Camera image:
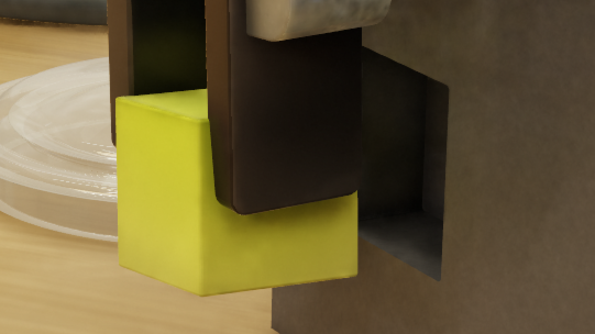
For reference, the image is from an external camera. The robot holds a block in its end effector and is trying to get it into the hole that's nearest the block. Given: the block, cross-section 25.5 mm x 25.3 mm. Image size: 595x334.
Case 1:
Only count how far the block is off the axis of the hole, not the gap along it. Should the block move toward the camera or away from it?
away

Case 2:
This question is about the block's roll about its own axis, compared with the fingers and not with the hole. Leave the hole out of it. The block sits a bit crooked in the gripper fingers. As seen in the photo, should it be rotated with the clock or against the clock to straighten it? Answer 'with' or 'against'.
with

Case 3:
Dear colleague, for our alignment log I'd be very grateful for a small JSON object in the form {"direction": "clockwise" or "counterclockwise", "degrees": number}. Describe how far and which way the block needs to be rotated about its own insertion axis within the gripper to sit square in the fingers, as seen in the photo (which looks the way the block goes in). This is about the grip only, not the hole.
{"direction": "clockwise", "degrees": 6}

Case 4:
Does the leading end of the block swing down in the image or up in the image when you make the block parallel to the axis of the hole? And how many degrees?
up, 2°

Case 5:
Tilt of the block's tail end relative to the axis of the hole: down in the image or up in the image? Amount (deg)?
up, 2°

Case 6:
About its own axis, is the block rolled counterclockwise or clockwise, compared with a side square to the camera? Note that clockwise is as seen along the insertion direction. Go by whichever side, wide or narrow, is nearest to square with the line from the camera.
clockwise

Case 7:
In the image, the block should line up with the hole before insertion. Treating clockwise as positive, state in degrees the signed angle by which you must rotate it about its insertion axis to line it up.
+7°

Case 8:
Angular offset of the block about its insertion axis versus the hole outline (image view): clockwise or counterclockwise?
counterclockwise

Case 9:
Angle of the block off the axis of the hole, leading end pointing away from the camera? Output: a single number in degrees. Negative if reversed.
1

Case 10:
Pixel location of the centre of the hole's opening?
(390, 157)

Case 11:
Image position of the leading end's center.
(313, 177)

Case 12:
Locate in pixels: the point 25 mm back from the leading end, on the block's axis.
(165, 194)

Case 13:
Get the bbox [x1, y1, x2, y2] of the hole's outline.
[336, 36, 449, 283]

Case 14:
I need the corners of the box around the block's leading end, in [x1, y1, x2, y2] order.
[269, 81, 359, 276]

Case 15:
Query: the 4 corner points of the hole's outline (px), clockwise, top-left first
(342, 36), (449, 86), (440, 283), (336, 223)

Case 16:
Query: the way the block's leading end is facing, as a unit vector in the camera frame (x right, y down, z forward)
[0.86, -0.10, 0.50]

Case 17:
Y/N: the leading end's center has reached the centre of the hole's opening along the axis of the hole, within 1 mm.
no

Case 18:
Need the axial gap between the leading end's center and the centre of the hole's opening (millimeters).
15 mm

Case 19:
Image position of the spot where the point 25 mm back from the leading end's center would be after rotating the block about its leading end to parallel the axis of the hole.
(164, 200)

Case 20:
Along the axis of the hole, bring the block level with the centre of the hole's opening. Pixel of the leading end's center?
(398, 164)
